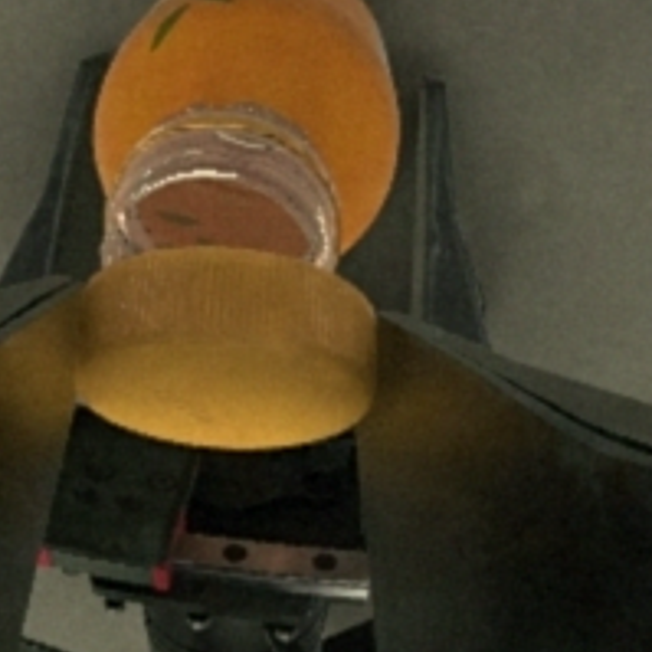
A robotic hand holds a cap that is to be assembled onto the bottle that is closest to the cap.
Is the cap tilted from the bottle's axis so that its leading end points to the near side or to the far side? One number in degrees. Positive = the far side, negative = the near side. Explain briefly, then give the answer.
Leading end at (226, 323)
10 mm back along its center line: (221, 390)
If it were straight, that would be at (217, 368)
The difference has a component of 26.9 px to the far side
At about 5.87 px/mm, that's 26.9 / 5.87 = 4.6 mm
Its tail end leans asin(4.6 / 10) = 27° that way, so its leading end points to the near side
So: -27
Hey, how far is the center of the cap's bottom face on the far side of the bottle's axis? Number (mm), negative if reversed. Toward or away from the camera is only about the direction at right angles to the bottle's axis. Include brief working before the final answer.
Leading end at (226, 323), bottle at (211, 272)
Gap along the axis ≈ 13.5 mm
Pushed straight on, it lands at (236, 272)
Its miss has a component of 5.3 px to the near side
Scale that way ≈ 5.55 px/mm
Offset = 5.3 / 5.55 = 1.0 mm
So: -1.0
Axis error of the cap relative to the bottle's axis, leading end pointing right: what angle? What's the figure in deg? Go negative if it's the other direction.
-7
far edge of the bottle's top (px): (193, 358)
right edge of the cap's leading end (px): (370, 337)
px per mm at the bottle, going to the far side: 5.5
